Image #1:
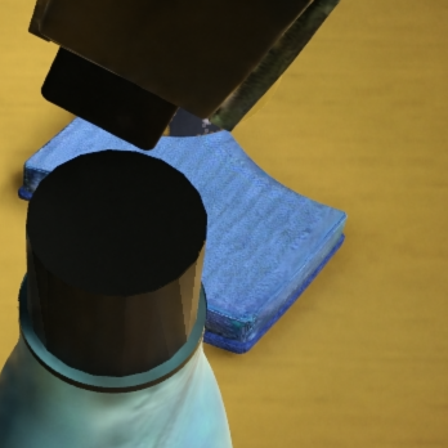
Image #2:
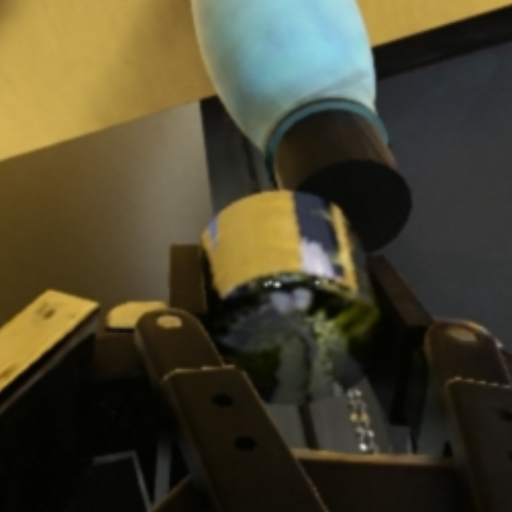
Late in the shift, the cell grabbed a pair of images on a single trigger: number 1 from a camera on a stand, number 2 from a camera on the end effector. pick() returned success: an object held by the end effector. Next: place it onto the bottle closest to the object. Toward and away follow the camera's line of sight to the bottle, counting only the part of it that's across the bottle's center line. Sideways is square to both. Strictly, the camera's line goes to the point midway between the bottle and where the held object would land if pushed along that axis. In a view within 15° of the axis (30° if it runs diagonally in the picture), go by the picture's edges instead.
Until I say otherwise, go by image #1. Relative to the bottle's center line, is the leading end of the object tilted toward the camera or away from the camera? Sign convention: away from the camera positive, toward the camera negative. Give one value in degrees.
-4
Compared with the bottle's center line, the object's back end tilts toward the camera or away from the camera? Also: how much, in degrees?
4° away
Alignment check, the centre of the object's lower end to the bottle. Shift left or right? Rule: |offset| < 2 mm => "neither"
left
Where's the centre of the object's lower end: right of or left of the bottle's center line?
right
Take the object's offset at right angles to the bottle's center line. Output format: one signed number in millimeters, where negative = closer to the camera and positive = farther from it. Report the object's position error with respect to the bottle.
21
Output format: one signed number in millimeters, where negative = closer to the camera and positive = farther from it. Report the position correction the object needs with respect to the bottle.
-21
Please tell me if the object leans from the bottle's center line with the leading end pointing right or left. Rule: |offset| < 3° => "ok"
ok
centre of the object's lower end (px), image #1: (175,59)
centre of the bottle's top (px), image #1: (116,220)
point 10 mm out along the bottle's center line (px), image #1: (118,187)
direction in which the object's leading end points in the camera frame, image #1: [0.00, 0.63, 0.78]
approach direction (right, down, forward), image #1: [-0.01, 0.57, 0.82]
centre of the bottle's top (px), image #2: (349,212)
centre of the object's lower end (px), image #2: (278,254)
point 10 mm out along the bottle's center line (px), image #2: (358,234)
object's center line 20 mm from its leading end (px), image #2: (285,315)
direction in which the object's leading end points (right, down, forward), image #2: [0.05, -0.56, 0.83]
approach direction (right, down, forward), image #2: [-0.01, -0.54, 0.84]
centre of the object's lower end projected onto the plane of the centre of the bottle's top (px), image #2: (266,203)
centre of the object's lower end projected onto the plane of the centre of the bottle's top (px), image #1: (168,133)
